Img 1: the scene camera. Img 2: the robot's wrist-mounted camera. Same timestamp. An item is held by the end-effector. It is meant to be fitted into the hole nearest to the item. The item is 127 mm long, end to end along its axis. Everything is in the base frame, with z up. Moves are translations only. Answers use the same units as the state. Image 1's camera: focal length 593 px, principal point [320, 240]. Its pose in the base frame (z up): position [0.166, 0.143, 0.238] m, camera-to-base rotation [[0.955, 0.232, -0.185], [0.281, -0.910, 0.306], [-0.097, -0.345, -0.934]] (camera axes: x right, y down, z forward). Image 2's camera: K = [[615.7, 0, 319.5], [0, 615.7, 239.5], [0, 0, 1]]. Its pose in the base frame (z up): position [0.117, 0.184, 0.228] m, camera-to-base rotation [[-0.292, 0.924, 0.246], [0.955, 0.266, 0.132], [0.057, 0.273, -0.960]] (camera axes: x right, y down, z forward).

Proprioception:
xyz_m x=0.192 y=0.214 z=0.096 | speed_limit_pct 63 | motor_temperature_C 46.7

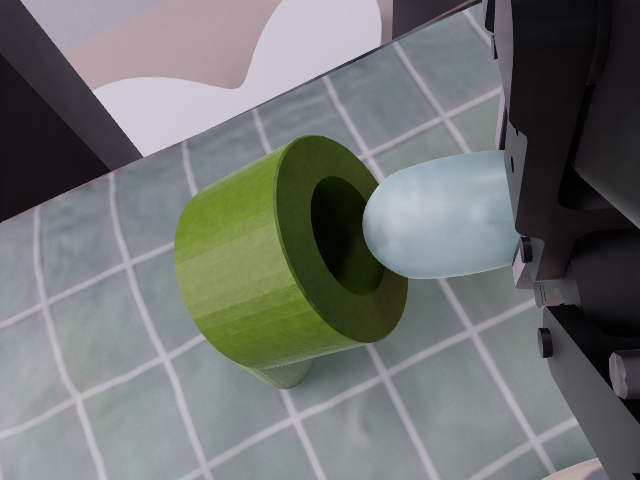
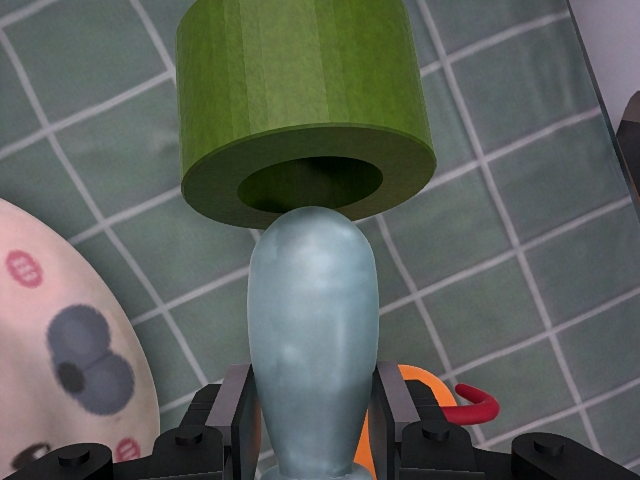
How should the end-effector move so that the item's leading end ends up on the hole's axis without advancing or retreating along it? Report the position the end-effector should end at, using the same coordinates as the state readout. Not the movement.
x=0.191 y=0.214 z=0.098
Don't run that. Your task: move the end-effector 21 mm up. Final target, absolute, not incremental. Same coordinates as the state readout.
x=0.192 y=0.214 z=0.117
